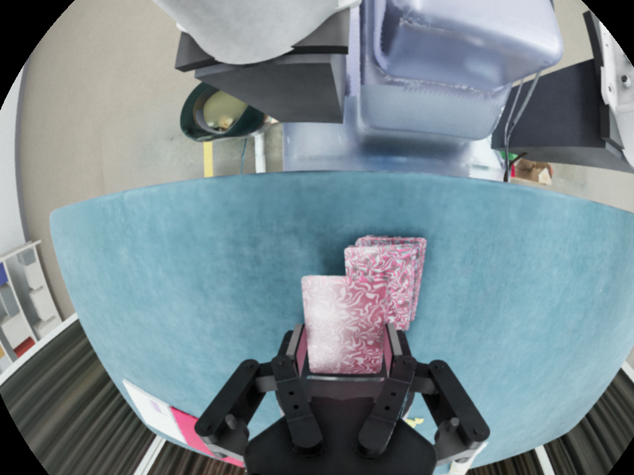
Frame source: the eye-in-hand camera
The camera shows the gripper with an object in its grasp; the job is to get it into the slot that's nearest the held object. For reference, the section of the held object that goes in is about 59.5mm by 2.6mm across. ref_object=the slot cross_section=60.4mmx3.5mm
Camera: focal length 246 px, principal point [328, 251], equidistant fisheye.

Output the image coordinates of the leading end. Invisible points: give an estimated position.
[345, 373]
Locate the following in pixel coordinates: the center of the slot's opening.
[345, 379]
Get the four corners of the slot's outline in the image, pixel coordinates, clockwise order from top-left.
[309, 375], [381, 377], [381, 380], [309, 378]
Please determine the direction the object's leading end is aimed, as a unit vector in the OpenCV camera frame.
[0.02, 0.95, 0.31]
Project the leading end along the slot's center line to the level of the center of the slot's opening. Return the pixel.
[345, 376]
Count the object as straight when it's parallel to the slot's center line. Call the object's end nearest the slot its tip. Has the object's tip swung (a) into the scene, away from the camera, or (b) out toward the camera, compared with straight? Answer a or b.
b
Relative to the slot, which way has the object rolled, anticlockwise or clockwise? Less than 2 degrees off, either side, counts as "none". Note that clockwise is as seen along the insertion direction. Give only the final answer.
none
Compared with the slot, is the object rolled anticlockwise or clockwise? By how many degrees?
0.8 degrees anticlockwise
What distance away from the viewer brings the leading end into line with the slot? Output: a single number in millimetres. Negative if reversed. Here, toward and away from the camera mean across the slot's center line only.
-4
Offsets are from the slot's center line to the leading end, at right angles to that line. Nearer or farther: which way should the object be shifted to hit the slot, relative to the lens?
Nearer
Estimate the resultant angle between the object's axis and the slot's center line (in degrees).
1.6
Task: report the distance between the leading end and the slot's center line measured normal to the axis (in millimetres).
4
